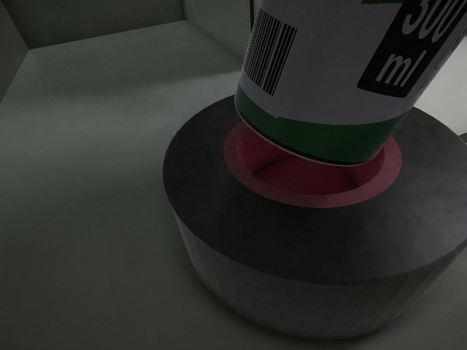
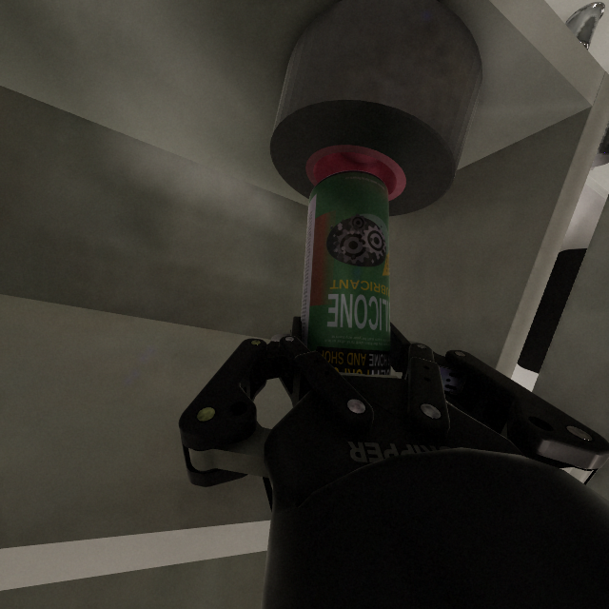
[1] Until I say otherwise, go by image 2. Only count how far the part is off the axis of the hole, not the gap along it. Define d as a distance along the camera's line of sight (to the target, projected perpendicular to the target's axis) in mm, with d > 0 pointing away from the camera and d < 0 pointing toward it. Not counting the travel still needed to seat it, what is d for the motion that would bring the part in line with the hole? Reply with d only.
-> -4.0
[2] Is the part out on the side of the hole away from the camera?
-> Yes
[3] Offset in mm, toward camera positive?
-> -4.0 mm
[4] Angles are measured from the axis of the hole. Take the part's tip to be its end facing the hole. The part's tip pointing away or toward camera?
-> away
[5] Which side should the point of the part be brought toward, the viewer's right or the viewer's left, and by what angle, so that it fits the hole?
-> The viewer's right, 12°
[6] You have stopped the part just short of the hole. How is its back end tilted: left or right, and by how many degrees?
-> Right, 12°
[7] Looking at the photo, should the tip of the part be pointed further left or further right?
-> It should be pointed further right.
